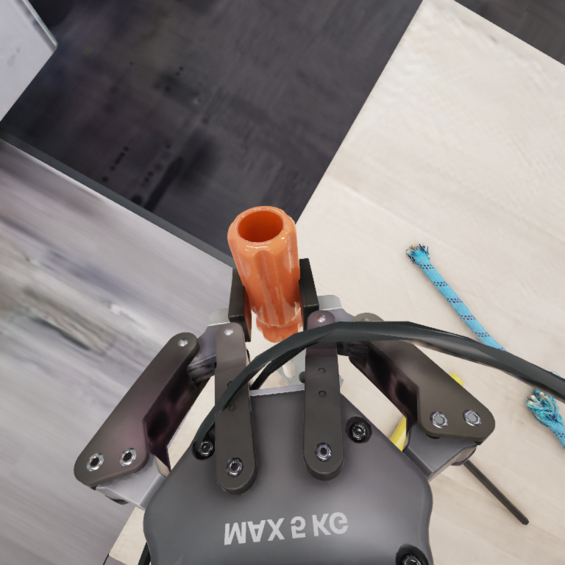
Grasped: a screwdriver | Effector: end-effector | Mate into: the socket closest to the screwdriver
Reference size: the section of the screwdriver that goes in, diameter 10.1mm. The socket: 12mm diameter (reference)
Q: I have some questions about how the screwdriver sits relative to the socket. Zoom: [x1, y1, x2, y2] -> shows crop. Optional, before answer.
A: [240, 330, 340, 430]
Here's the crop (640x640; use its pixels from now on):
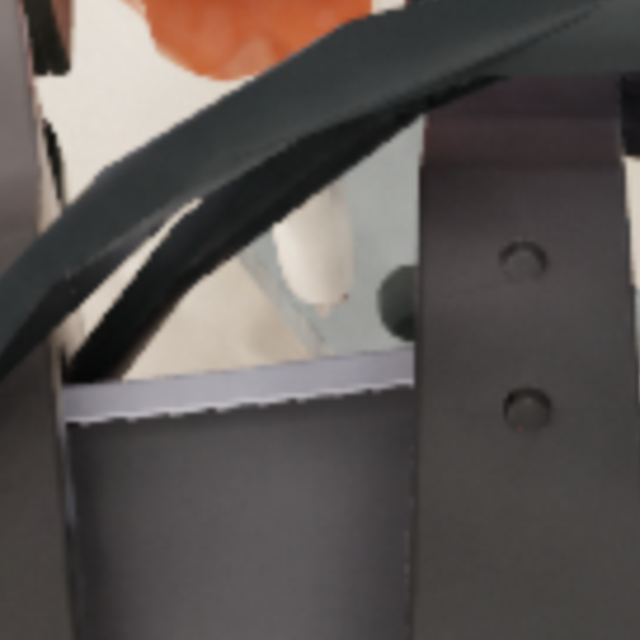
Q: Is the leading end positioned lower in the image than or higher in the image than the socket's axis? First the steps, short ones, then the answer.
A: Leading end at (327, 303), socket at (416, 302)
Gap along the axis ≈ 24.9 mm
Pushed straight in, it lands at (338, 343)
Its miss has a component of 38.7 px down in the image
Scale that way ≈ 6.74 px/mm
Offset = 38.7 / 6.74 = 5.7 mm
So: lower
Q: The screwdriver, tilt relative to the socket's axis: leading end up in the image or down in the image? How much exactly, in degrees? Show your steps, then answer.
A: Leading end at (327, 303)
50 mm back along its center line: (299, 165)
If it were straight, that would be at (299, 203)
The difference has a component of 37.8 px up in the image
At about 8.24 px/mm, that's 37.8 / 8.24 = 4.6 mm
Its tail end leans asin(4.6 / 50) = 5° that way, so its leading end points down in the image
So: down, 5°
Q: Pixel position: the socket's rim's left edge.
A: (377, 303)
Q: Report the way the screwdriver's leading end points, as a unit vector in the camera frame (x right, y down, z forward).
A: [0.09, 0.58, 0.81]
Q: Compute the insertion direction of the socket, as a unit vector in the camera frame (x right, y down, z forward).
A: [0.09, 0.50, 0.86]
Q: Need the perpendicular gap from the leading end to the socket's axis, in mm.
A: 13.3 mm
